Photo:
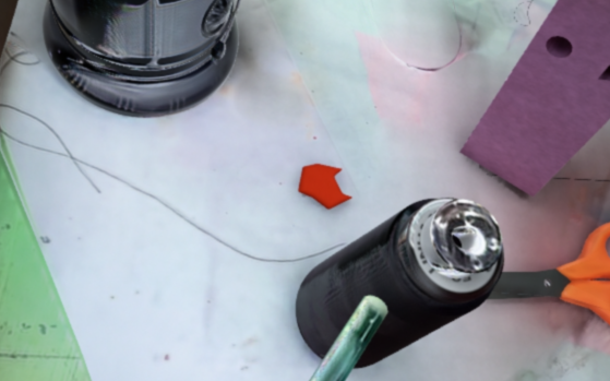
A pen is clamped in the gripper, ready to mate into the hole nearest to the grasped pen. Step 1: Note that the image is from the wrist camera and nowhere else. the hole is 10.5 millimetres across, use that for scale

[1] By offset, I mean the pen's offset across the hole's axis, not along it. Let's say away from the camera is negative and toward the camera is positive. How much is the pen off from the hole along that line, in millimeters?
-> +2 mm

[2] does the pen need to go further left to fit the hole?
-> no

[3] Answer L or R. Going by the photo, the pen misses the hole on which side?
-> L

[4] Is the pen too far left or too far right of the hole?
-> left
